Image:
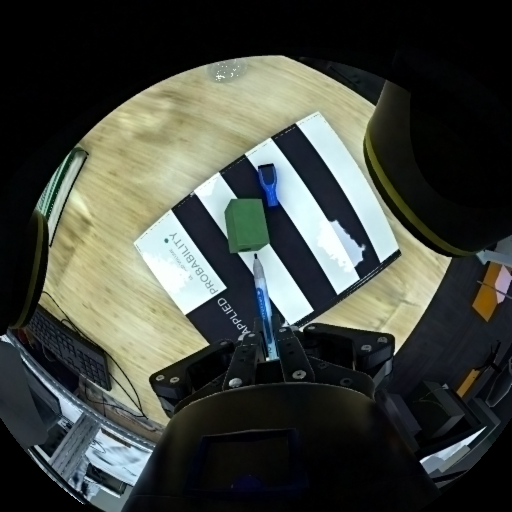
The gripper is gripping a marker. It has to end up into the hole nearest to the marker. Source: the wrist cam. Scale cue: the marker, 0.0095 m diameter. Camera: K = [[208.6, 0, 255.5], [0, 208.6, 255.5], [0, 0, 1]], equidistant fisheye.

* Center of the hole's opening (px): x=245, y=249
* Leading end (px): x=255, y=253
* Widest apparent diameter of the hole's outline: 12 px
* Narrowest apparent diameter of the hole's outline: 3 px
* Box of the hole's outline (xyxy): [239, 248, 251, 251]
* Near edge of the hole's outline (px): x=244, y=248
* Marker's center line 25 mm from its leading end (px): x=260, y=281
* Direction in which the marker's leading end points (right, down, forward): [-0.18, -0.97, 0.16]
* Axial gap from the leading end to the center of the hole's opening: 0.5 cm
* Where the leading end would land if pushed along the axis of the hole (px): x=254, y=247
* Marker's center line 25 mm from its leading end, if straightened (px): x=260, y=281
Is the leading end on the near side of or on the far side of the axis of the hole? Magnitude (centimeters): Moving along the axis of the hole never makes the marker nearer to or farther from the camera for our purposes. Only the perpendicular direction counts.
Unclear from this view: probably between 1.7 cm to the near side and 0.1 cm to the far side. A closer look or another angle would help.
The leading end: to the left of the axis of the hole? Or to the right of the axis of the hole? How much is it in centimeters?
Right, 0.8 cm
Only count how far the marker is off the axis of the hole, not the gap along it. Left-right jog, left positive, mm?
8 mm
